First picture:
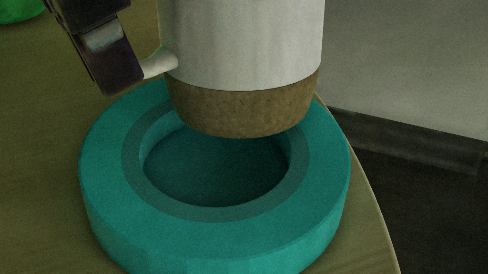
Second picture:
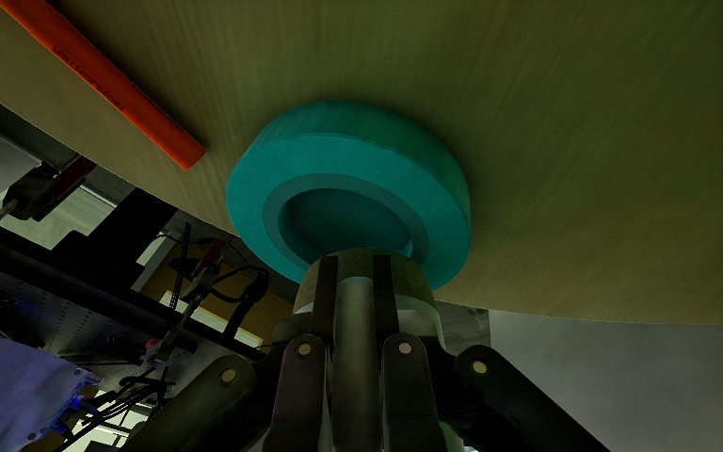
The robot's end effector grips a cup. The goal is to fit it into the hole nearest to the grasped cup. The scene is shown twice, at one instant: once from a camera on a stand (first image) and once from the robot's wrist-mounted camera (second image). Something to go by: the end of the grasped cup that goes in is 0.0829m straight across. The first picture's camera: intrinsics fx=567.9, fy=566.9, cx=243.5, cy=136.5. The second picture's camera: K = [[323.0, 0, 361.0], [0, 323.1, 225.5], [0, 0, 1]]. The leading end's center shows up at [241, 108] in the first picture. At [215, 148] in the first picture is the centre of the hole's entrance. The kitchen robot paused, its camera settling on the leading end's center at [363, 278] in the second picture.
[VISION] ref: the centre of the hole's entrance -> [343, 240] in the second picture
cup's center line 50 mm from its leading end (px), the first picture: [240, 24]
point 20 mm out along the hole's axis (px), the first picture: [215, 121]
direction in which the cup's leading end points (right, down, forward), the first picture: [0.01, 0.87, 0.49]
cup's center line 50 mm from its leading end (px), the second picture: [366, 358]
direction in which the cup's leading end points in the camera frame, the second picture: [-0.03, -0.80, 0.60]
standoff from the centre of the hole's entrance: 9.8 mm
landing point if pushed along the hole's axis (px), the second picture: [366, 265]
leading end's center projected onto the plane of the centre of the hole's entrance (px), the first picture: [241, 120]

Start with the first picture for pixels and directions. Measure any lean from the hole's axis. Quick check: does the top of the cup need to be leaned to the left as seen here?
No.

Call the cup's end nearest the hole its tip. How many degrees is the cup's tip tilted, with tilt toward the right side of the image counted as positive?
2°

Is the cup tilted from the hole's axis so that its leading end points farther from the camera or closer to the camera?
closer

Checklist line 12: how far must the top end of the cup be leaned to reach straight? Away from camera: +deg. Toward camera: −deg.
-13°

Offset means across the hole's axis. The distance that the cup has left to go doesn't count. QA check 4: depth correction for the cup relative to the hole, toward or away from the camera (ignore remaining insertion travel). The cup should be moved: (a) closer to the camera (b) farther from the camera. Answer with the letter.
a

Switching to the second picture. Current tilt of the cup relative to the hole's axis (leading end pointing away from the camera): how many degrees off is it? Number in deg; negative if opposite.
-2

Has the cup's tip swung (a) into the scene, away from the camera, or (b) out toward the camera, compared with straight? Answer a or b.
b
